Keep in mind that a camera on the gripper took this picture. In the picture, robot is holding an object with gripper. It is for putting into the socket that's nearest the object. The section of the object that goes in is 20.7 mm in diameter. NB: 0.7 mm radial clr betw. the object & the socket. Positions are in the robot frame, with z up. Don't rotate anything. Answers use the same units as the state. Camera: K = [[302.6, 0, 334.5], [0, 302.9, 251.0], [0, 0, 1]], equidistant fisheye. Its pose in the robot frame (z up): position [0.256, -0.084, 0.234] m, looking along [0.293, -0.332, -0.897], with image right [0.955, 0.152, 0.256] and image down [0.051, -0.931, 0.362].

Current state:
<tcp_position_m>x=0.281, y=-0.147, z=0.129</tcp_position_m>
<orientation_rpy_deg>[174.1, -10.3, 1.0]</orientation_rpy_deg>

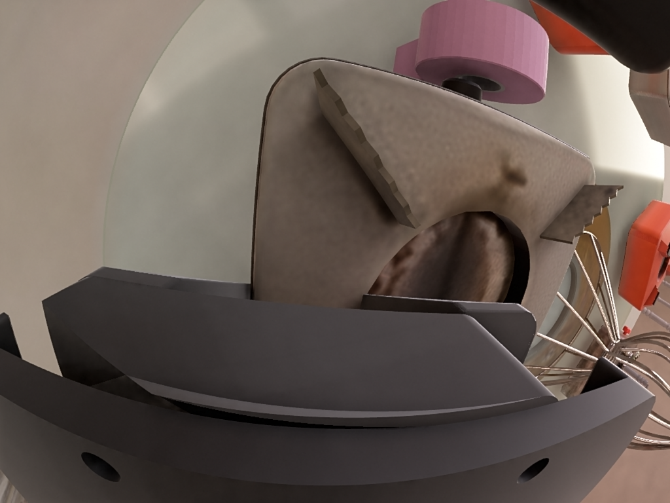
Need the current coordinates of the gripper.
x=0.281, y=-0.147, z=0.129
